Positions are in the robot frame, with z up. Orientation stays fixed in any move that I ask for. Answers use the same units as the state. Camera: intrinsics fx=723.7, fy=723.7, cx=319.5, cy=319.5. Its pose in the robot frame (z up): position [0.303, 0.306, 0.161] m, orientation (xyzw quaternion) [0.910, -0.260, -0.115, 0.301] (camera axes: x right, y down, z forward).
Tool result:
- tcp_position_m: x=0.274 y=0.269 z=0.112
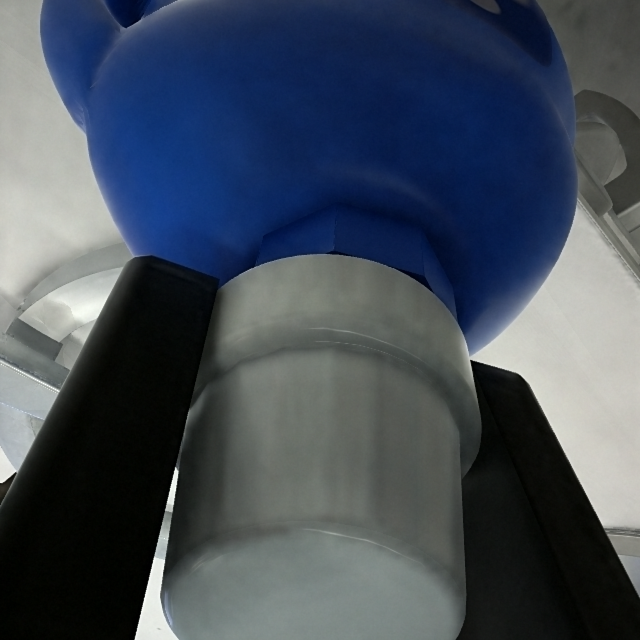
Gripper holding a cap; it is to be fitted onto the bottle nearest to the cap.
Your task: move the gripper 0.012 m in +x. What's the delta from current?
x=0.012 y=0.000 z=0.000
